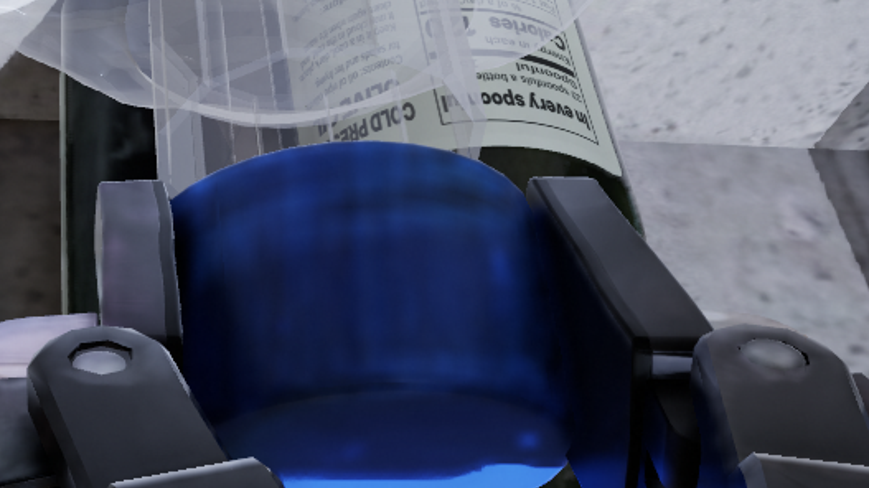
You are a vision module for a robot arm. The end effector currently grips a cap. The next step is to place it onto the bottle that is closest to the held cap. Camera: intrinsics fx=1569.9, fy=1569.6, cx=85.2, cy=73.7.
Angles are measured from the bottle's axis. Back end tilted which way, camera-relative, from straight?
Away from the camera.
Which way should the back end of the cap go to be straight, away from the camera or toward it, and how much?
Toward the camera, 7 degrees.
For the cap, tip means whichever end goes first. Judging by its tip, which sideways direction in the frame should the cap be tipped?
Left
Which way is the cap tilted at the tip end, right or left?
Right
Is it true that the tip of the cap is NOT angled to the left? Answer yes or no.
yes
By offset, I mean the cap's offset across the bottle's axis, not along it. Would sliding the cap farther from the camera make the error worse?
Yes
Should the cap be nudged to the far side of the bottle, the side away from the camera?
No
